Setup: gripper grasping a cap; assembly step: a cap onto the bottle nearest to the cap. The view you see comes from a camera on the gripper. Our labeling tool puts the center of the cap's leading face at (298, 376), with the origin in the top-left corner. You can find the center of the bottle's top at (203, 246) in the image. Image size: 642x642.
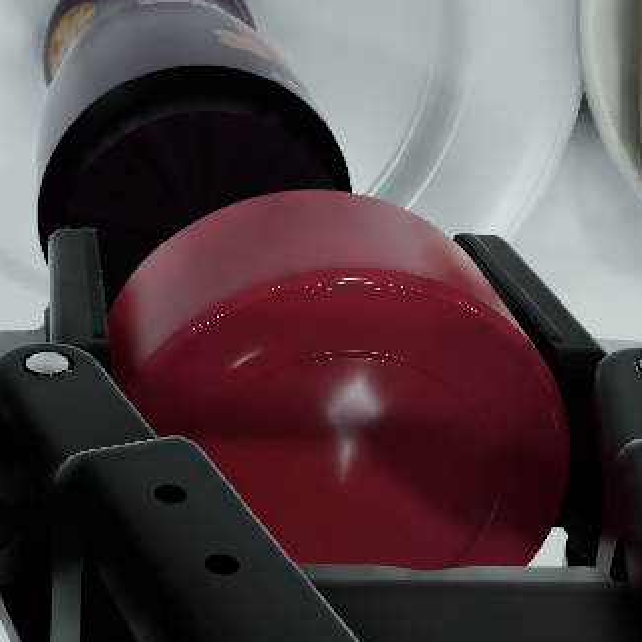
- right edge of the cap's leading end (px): (499, 317)
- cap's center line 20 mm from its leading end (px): (332, 476)
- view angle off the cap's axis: 33°
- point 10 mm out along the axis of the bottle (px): (211, 276)
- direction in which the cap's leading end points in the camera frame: [0.00, -0.36, 0.93]
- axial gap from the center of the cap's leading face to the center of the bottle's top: 34 mm
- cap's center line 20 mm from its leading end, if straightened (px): (333, 472)
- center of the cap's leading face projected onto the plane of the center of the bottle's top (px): (254, 257)
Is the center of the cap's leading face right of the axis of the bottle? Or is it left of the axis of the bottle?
right
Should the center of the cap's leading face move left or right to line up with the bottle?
left
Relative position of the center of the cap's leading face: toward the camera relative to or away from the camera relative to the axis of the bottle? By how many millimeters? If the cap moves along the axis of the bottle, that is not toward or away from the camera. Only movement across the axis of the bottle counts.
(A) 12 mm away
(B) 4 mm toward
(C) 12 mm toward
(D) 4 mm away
D
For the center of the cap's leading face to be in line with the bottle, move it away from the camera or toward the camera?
toward
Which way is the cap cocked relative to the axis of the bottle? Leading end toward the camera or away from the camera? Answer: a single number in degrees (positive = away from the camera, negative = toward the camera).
-1
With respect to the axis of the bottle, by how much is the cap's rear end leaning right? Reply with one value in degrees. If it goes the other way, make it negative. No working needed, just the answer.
-1
